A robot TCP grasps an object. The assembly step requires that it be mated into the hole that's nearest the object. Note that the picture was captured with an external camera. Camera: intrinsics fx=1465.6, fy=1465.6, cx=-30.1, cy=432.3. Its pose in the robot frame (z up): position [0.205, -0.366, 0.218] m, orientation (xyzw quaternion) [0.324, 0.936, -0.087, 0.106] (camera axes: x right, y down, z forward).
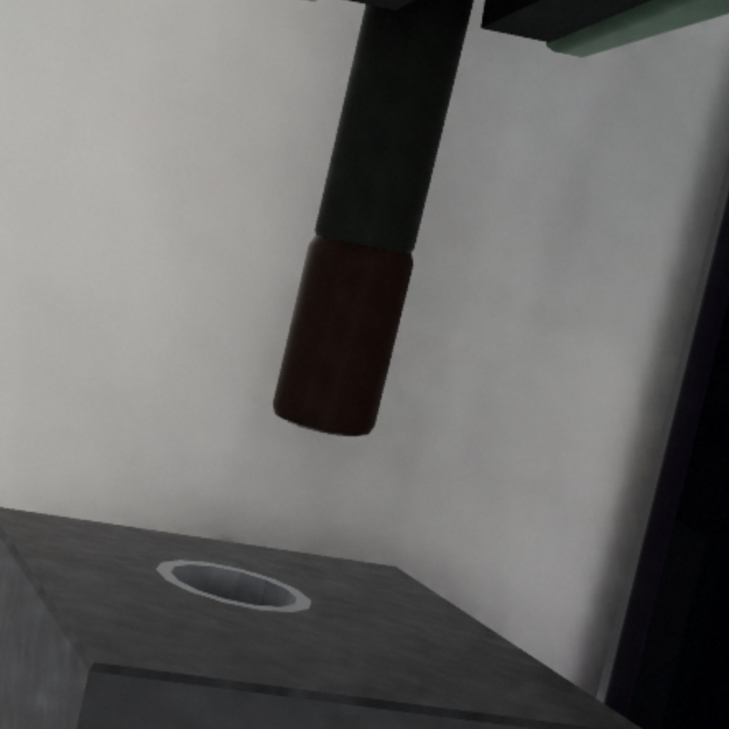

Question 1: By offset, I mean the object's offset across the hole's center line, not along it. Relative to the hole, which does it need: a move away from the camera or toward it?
toward
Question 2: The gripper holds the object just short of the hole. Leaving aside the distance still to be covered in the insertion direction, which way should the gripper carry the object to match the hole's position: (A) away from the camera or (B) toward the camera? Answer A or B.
B
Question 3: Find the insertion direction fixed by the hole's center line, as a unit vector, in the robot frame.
[0.77, 0.60, -0.21]
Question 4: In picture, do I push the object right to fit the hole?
No
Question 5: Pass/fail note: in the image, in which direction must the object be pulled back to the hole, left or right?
Left
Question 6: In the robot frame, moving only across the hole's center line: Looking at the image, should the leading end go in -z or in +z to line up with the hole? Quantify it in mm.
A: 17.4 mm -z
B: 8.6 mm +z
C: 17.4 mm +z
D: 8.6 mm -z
B
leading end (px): (320, 426)
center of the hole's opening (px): (233, 585)
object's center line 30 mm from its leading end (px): (385, 148)
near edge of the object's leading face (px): (319, 434)
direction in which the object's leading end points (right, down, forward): [-0.18, 0.96, 0.19]
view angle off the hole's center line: 77°
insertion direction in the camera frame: [-0.19, 0.97, 0.17]
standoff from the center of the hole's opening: 17.3 mm
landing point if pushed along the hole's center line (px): (284, 579)
